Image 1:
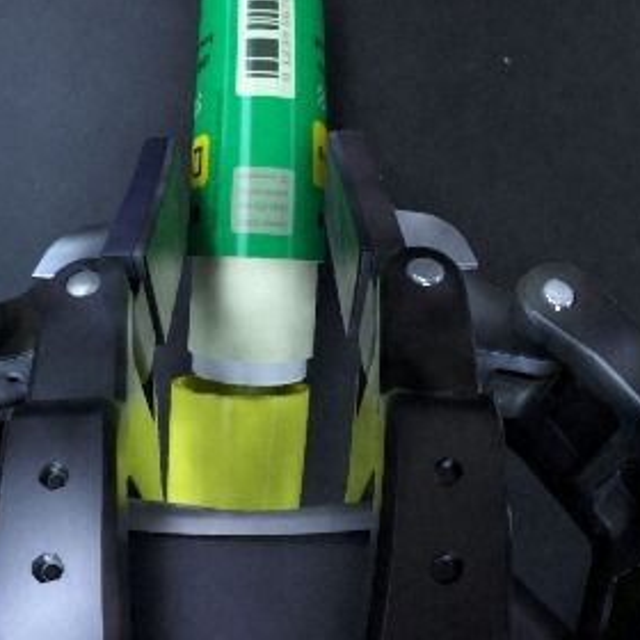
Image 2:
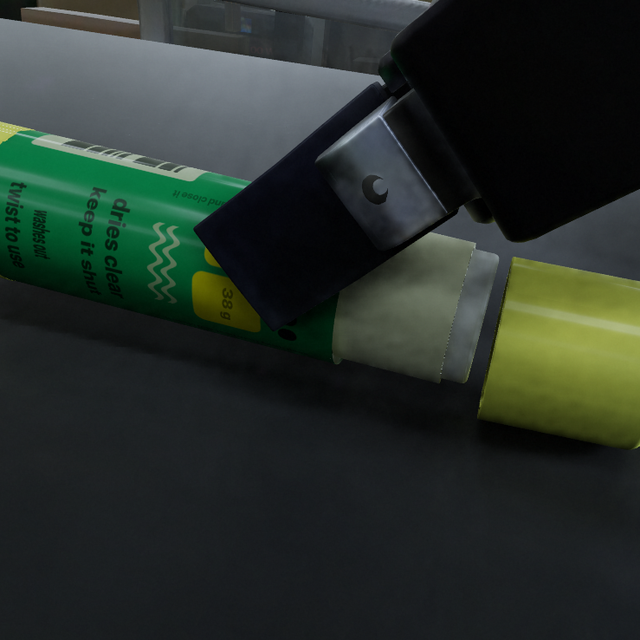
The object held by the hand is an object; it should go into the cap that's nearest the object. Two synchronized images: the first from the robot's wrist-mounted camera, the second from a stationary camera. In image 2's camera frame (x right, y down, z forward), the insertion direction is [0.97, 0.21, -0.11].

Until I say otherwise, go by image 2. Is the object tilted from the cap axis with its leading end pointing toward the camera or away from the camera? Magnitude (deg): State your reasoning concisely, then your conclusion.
If it were straight, the object would be seen about 90° from end-on
It's seen about 90° from end-on
Its tail end leans 90 - 90 = 0°
Answer: 0°
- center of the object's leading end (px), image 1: x=248, y=374
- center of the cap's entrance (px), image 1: x=240, y=384
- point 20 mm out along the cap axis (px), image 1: x=244, y=296
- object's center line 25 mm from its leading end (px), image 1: x=255, y=260
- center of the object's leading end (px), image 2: x=483, y=320
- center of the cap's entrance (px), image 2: x=494, y=338
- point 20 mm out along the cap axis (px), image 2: x=390, y=317
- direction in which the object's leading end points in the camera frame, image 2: [0.96, 0.26, -0.10]
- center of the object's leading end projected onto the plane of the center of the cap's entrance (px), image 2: x=497, y=323
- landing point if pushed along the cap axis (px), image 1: x=248, y=386
